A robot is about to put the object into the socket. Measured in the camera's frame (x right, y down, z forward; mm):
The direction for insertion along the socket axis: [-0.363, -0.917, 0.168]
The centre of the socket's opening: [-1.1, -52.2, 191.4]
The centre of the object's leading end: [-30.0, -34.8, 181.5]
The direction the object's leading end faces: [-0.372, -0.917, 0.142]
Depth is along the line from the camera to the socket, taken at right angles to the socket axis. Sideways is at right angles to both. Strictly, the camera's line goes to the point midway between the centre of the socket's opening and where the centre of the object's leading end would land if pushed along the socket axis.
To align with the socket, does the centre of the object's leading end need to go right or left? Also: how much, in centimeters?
Right, 3.32 cm
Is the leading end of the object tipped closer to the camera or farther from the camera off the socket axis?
Closer
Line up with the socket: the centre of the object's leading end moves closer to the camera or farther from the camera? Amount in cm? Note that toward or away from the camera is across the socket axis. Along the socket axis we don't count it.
Farther, 0.91 cm
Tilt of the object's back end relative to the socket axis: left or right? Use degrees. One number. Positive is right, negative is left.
0.5
